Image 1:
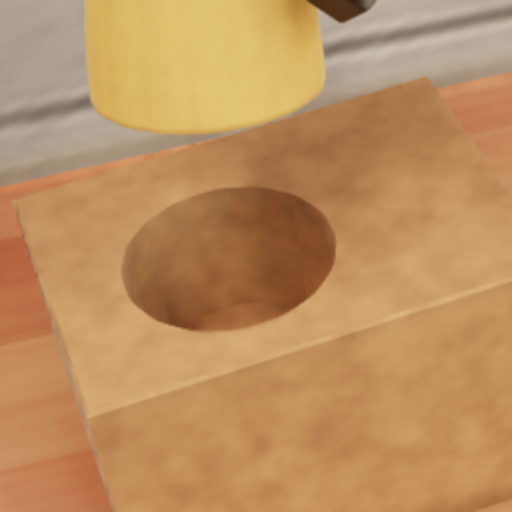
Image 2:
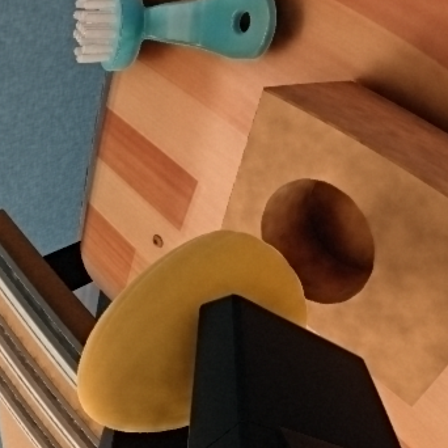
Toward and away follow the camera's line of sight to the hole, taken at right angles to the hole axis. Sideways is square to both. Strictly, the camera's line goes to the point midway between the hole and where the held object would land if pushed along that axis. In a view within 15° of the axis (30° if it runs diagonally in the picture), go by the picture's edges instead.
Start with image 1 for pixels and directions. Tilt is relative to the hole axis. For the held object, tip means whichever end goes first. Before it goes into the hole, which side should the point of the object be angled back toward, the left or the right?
It should be angled back toward the right.
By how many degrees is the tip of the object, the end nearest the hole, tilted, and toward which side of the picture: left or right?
4° to the left
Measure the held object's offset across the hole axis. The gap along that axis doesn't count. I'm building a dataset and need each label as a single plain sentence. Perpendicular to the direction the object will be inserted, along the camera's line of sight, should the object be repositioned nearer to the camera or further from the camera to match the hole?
It should be repositioned further from the camera.
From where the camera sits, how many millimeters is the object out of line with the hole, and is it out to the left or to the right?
1.9 mm, to the right
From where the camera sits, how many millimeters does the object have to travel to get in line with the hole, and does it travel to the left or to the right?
1.9 mm, to the left
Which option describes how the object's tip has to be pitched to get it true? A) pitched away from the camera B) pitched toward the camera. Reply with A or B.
A
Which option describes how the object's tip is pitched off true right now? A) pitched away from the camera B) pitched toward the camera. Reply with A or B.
B
